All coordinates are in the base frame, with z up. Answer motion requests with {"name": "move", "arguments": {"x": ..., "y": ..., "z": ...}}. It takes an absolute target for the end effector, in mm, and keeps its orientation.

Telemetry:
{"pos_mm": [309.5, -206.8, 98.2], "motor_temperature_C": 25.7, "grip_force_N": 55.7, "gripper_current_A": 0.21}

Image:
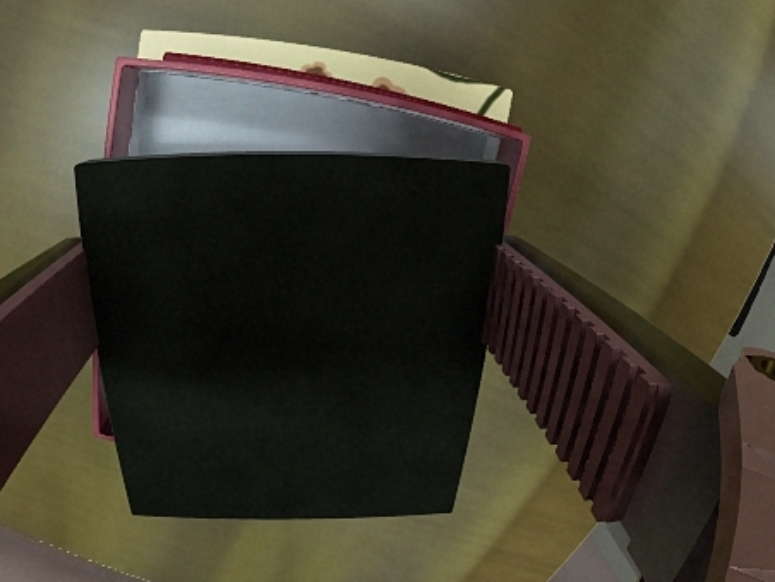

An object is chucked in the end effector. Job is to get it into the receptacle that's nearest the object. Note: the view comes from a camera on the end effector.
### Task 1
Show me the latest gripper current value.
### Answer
0.21 A
